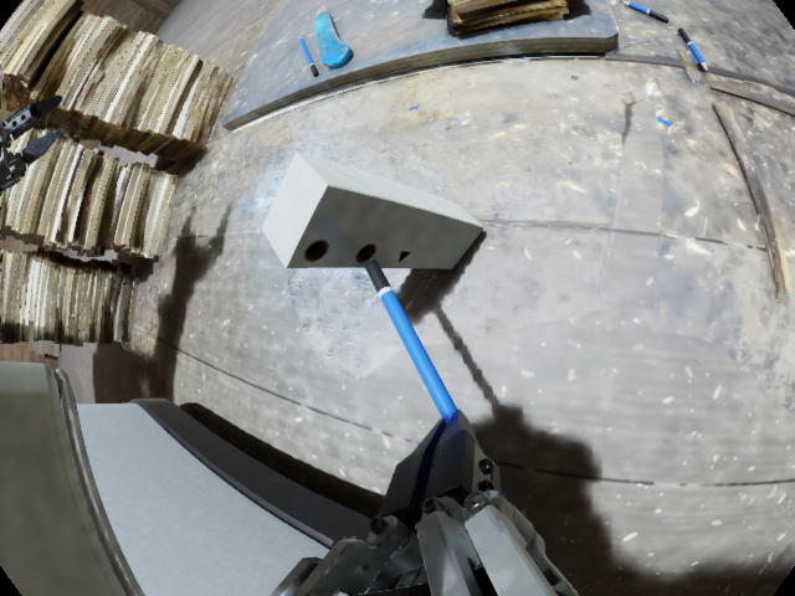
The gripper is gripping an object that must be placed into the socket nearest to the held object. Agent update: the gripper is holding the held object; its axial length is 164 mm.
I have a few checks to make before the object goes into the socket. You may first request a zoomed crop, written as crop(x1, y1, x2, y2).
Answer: crop(340, 200, 470, 330)
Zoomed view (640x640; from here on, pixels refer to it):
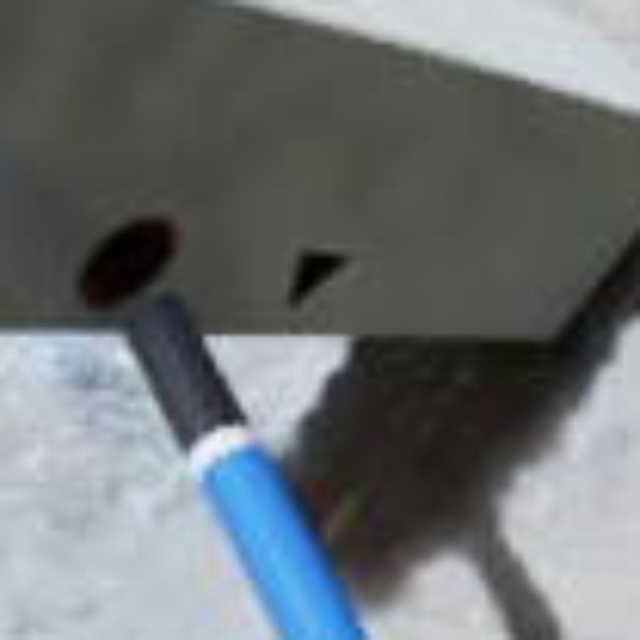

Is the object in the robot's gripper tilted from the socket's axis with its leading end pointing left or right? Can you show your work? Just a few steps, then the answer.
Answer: Leading end at (146, 307)
30 mm back along its center line: (263, 527)
If it were straight, that would be at (316, 502)
The difference has a component of 55.8 px left
At about 10.15 px/mm, that's 55.8 / 10.15 = 5.5 mm
Its back end leans asin(5.5 / 30) = 11° that way, so its leading end points right
Answer: right

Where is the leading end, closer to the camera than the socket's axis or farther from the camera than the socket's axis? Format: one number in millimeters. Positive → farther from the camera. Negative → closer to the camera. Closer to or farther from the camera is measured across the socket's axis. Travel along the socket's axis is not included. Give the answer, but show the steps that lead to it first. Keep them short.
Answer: Leading end at (146, 307), socket at (127, 262)
Gap along the axis ≈ 2.0 mm
Pushed straight in, it lands at (136, 295)
Its miss has a component of 30.3 px farther from the camera
Scale that way ≈ 5.02 px/mm
Offset = 30.3 / 5.02 = 6.0 mm
Answer: 6.0

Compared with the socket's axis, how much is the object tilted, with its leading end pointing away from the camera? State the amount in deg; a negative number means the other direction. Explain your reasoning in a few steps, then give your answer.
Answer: If it were straight, the object would be seen about 59° from end-on
It's seen about 55° from end-on
Its back end leans 59 - 55 = 4° closer to the camera, so its leading end points farther from the camera
Answer: 4
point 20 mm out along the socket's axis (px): (239, 390)
